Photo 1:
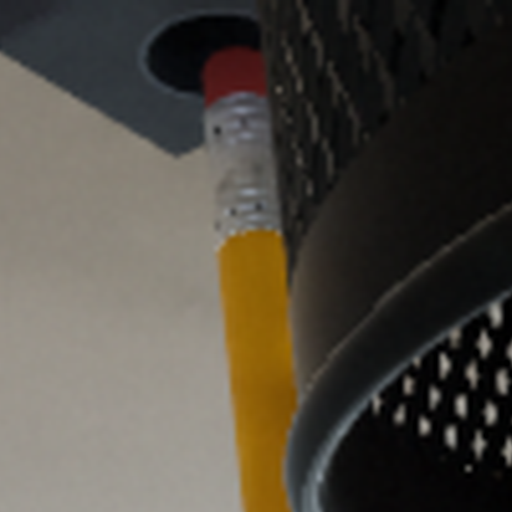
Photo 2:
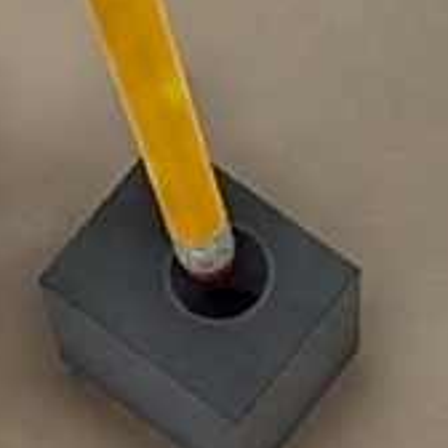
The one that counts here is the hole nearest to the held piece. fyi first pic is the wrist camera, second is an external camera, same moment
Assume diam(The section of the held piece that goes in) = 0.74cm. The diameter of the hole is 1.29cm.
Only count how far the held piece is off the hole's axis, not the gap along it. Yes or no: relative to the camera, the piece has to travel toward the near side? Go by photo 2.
Yes
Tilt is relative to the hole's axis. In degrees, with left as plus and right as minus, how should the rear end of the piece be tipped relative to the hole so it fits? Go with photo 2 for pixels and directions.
-3.4°
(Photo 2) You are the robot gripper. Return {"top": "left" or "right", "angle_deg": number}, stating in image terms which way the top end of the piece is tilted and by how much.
{"top": "left", "angle_deg": 3.4}
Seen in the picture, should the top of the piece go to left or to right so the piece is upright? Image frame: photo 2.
right
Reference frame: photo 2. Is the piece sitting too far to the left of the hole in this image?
Yes
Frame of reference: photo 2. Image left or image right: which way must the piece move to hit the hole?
Image right
